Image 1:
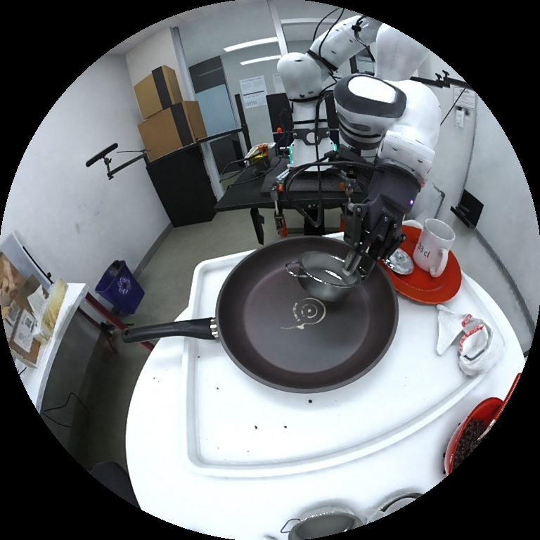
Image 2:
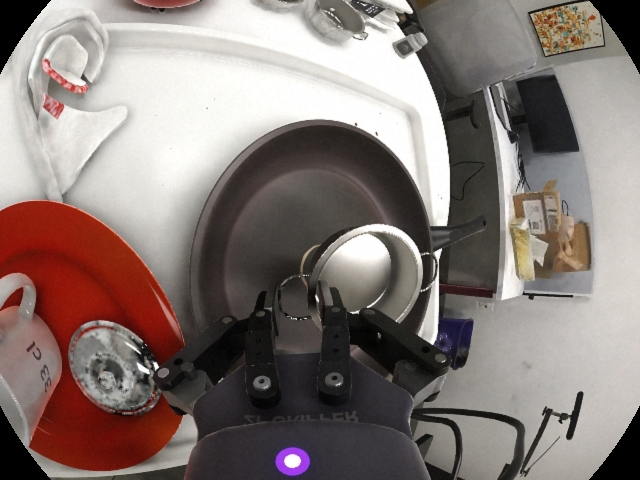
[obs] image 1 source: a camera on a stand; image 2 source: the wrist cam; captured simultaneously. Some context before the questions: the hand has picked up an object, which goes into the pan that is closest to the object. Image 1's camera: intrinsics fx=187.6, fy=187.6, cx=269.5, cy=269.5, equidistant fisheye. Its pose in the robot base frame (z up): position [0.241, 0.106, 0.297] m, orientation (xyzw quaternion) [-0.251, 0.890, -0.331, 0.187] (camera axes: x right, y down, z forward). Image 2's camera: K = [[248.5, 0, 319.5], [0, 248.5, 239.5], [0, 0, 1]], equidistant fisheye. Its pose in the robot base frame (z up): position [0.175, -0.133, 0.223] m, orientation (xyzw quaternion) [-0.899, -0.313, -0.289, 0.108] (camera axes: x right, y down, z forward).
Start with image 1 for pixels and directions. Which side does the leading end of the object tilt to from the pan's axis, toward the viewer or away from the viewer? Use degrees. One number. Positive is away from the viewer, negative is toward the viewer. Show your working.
Leading end at (323, 284)
30 mm back along its center line: (330, 267)
If it were straight, that would be at (324, 271)
The difference has a component of 4.6 px away from the viewer
At about 0.51 px/mm, that's 4.6 / 0.51 = 9.0 mm
Its back end leans asin(9.0 / 30) = 17° that way, so its leading end points toward the viewer
Final answer: -17
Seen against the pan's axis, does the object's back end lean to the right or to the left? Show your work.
Leading end at (323, 284)
30 mm back along its center line: (330, 267)
If it were straight, that would be at (324, 271)
The difference has a component of 5.5 px to the right
At about 0.69 px/mm, that's 5.5 / 0.69 = 8.0 mm
Its back end leans asin(8.0 / 30) = 15° that way, so its leading end points to the left
Final answer: right
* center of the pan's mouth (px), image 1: (306, 293)
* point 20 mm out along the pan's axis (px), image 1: (306, 285)
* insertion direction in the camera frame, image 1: [0.17, 0.68, 0.71]
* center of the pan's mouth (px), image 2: (358, 275)
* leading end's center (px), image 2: (354, 274)
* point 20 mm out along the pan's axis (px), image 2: (373, 277)
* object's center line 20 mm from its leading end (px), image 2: (364, 283)
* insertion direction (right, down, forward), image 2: [-0.59, 0.01, 0.81]
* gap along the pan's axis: 21.5 mm
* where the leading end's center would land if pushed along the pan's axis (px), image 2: (338, 272)
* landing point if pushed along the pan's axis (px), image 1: (323, 292)
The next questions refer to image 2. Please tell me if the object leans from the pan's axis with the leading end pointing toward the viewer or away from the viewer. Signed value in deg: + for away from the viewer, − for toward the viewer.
17
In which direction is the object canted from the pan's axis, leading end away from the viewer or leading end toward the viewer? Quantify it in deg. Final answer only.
17° away
